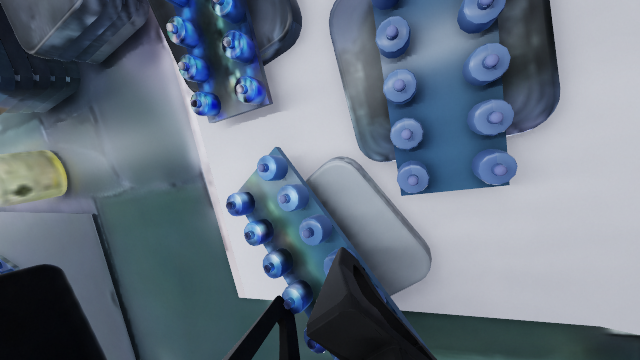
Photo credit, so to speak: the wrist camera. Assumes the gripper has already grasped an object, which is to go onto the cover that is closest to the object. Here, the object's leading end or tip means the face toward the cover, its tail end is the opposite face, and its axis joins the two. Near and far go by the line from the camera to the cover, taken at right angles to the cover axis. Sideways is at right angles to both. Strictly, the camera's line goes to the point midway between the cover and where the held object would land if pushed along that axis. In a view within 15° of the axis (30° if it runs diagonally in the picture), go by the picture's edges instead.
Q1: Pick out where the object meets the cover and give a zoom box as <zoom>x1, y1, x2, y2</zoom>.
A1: <zoom>120, 30, 450, 360</zoom>
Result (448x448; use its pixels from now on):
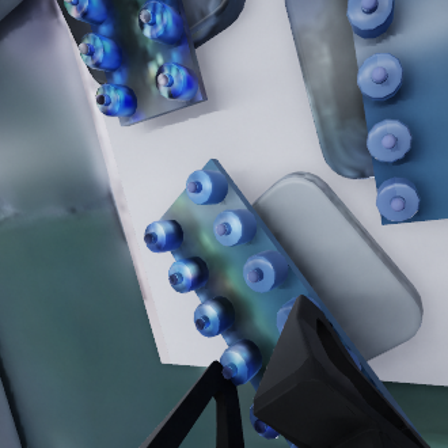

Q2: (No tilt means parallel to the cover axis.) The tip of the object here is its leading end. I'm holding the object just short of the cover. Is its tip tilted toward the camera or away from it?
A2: Away from the camera.

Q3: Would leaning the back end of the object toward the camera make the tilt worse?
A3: Yes

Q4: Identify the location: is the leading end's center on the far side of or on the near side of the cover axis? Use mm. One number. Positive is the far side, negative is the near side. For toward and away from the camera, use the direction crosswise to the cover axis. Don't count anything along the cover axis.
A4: 0

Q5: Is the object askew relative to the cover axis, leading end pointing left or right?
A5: right

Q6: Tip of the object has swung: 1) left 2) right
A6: 2

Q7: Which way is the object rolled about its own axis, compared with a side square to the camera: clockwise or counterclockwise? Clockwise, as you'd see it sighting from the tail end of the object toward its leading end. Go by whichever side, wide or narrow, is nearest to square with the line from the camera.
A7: counterclockwise

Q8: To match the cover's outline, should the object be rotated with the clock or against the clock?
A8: with

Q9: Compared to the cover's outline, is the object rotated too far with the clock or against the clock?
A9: against

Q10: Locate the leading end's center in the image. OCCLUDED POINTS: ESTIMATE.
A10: [265, 309]

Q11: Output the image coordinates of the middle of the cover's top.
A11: [290, 296]

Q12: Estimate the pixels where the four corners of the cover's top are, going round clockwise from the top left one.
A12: [177, 271], [298, 163], [437, 327], [284, 404]

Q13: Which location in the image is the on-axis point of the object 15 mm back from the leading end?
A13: [250, 318]

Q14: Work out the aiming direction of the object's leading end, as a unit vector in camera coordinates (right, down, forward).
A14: [0.48, -0.04, 0.88]

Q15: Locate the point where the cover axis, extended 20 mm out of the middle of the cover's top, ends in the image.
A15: [280, 313]

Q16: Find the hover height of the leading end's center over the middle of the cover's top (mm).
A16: 24

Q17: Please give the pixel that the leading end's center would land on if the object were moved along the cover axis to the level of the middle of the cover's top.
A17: [279, 288]

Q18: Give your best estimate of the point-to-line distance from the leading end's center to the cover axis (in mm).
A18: 8
